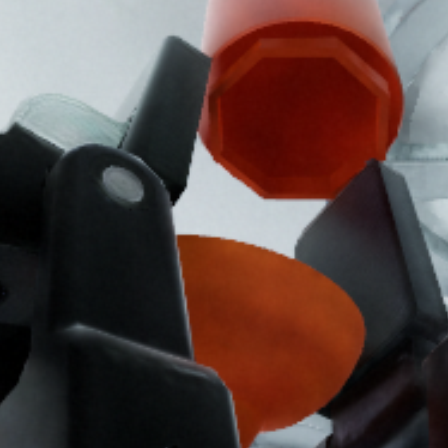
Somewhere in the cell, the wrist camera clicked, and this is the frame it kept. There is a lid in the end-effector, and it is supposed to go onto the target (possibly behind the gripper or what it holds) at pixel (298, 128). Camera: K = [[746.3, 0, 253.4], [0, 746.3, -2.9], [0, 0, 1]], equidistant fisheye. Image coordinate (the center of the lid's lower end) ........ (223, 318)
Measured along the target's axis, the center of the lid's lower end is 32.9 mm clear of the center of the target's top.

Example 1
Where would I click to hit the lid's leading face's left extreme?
(88, 289)
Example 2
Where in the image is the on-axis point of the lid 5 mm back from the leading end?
(214, 351)
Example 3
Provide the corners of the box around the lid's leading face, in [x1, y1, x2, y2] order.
[88, 228, 365, 385]
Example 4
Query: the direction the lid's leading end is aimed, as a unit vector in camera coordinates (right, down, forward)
[0.18, -0.53, 0.83]
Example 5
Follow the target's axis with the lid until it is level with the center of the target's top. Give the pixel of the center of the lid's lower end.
(244, 171)
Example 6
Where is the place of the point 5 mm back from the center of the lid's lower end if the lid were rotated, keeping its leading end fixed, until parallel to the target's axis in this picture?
(219, 347)
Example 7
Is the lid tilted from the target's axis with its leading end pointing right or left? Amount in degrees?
right, 5.8 deg
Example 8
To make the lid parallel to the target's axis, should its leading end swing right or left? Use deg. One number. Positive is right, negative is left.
-5.8
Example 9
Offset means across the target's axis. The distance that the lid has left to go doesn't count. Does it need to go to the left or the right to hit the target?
right
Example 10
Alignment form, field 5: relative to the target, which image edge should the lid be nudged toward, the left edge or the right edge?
Right edge
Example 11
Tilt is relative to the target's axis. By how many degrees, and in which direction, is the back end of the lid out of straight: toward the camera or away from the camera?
11.7°, away from the camera
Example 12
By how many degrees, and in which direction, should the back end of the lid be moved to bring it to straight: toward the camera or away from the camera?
11.7°, toward the camera
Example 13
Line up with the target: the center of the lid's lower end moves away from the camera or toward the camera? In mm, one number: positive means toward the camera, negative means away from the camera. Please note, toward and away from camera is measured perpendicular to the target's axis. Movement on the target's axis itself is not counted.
9
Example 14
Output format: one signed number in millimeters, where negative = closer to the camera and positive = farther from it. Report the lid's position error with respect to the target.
9
